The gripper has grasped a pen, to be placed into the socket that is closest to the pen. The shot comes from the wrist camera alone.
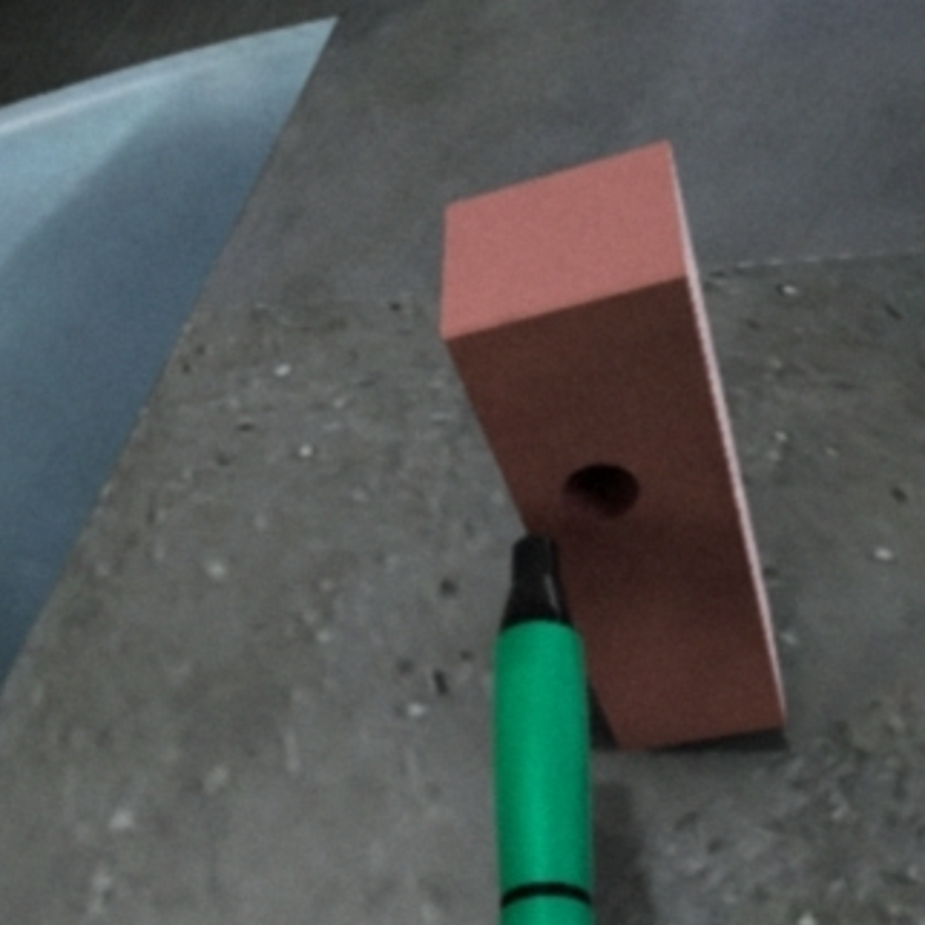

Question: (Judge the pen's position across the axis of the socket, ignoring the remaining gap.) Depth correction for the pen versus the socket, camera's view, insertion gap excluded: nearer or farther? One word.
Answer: nearer
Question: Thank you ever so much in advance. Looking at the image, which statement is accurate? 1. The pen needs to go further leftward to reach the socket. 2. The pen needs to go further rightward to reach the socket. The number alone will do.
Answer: 2
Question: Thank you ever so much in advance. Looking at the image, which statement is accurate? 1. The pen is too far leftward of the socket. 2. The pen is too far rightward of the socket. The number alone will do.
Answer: 1
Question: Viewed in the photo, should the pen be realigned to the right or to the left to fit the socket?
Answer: Right
